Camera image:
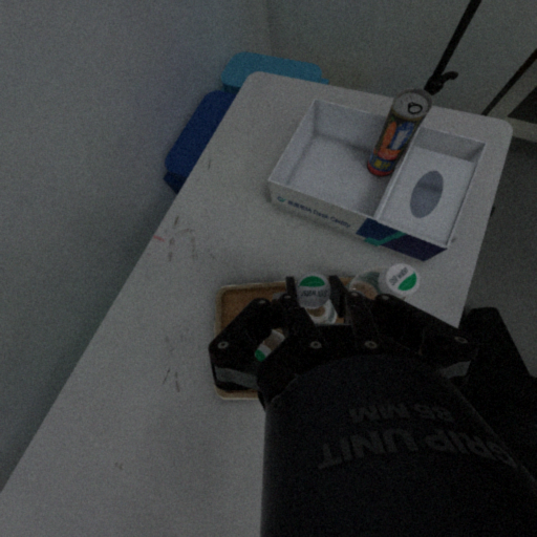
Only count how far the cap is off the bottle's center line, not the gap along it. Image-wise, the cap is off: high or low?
High
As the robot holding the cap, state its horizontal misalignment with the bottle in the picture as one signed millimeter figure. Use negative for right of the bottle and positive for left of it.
+5.6 mm
